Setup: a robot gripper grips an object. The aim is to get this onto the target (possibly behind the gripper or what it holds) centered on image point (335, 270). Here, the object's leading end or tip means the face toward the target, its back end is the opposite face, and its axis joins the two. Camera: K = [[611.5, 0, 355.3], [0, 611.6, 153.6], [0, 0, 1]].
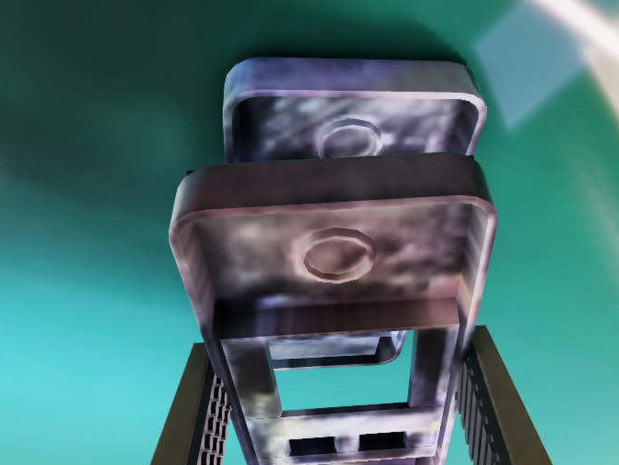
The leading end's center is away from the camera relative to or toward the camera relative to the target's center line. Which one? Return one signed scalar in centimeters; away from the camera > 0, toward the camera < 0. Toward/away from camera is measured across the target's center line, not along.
-0.3
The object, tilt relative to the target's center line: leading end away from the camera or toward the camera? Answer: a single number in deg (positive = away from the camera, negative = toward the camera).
+4
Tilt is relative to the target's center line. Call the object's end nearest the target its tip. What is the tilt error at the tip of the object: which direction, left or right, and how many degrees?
Right, 2°
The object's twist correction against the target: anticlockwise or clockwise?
The twist correction is clockwise.
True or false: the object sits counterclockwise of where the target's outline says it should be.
True.
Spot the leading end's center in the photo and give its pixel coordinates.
x=341, y=345
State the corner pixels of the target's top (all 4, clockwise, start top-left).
x=219, y=90, x=498, y=94, x=396, y=366, x=237, y=375
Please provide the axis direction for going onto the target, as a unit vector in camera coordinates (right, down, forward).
[-0.11, -0.73, 0.67]
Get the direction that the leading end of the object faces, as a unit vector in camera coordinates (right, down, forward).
[-0.07, -0.68, 0.73]
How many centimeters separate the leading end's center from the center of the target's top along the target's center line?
2.3 cm
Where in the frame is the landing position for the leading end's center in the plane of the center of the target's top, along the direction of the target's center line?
x=334, y=264
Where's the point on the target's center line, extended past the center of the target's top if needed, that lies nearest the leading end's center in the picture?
x=342, y=349
